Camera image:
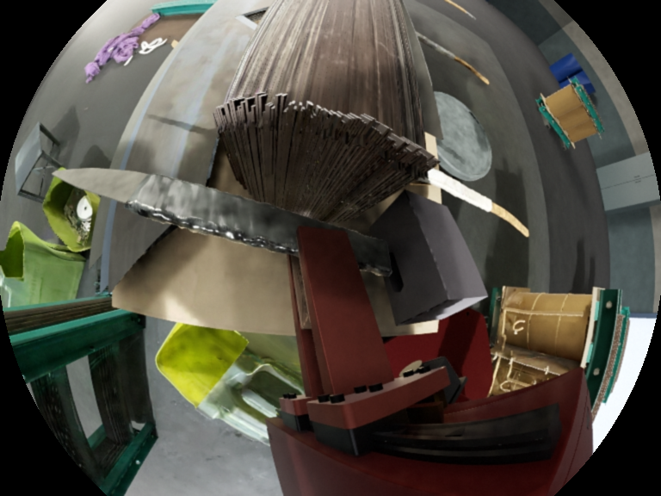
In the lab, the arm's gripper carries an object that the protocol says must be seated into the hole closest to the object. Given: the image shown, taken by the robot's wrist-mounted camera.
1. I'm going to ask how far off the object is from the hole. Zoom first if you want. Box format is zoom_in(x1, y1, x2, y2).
zoom_in(250, 160, 490, 400)
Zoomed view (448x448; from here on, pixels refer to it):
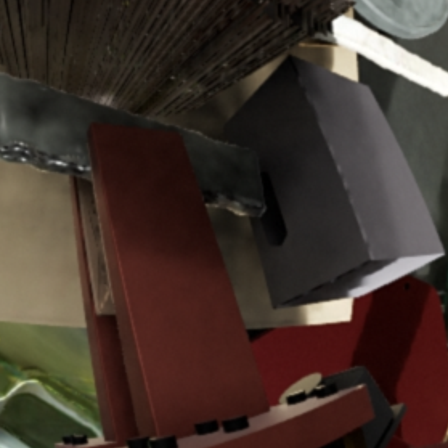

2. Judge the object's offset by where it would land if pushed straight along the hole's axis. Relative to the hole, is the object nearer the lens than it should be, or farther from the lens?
Farther

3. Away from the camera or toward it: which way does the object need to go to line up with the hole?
toward

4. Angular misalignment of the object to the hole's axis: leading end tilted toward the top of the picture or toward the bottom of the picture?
down

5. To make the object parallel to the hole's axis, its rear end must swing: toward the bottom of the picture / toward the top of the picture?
down

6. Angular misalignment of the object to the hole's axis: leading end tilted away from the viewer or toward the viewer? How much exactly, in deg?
toward, 6°

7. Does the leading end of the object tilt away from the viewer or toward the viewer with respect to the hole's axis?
toward
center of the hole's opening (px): [268, 209]
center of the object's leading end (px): [258, 184]
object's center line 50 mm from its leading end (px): [92, 137]
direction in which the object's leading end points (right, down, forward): [0.91, 0.25, 0.34]
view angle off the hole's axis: 47°
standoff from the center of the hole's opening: 0.0037 m
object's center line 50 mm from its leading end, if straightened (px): [94, 164]
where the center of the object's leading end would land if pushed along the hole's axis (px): [267, 185]
